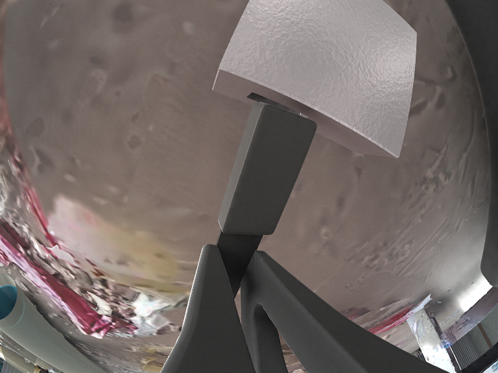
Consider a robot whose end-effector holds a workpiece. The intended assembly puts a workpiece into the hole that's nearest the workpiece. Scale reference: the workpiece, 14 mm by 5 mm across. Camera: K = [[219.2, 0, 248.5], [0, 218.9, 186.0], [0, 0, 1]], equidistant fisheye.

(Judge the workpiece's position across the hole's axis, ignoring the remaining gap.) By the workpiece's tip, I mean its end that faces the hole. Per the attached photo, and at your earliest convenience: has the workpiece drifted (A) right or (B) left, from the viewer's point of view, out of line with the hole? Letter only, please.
A

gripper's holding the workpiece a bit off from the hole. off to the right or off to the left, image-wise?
to the right

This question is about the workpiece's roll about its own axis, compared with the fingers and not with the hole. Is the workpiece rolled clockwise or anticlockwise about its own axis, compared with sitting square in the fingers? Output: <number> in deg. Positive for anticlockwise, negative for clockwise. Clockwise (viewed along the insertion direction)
-10

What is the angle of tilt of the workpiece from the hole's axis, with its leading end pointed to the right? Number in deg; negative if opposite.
1

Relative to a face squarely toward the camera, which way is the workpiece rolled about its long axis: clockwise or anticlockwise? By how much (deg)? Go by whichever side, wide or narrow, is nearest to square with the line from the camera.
Clockwise, 31°

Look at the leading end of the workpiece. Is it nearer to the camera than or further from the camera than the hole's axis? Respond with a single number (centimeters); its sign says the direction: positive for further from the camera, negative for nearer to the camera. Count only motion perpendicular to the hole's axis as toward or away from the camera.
-0.7

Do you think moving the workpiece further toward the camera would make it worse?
Yes

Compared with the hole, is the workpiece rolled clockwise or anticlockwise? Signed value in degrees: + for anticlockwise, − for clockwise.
-11

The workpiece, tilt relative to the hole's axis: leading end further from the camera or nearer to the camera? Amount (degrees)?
Nearer, 15°

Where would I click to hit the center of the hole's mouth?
(277, 106)

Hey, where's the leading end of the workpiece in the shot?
(288, 111)

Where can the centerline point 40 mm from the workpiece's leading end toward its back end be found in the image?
(234, 257)

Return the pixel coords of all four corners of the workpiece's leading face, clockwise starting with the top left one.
(254, 99), (263, 102), (306, 118), (319, 123)

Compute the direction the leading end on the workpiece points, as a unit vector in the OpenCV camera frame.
[0.30, -0.88, -0.36]

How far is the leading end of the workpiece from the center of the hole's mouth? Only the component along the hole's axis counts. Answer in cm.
0.2 cm
